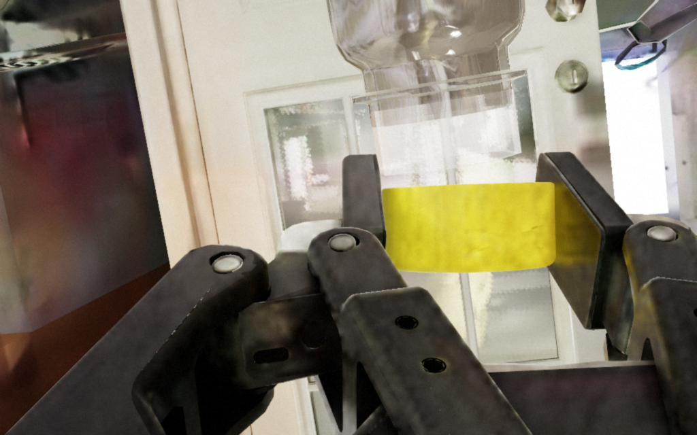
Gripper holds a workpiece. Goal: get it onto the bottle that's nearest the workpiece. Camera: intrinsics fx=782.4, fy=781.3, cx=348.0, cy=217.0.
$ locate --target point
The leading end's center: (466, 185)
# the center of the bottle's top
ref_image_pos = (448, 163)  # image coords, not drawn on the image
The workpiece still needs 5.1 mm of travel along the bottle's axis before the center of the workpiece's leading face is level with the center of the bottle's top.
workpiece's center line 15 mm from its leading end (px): (468, 259)
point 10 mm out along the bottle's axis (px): (454, 211)
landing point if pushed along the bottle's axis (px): (463, 160)
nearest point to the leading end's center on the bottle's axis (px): (451, 187)
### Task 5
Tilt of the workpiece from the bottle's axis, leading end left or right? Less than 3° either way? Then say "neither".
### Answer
right
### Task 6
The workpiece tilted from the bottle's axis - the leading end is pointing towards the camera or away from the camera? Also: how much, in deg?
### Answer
away, 8.3°
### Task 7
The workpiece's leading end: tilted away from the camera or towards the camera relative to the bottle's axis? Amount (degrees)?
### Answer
away, 8.3°
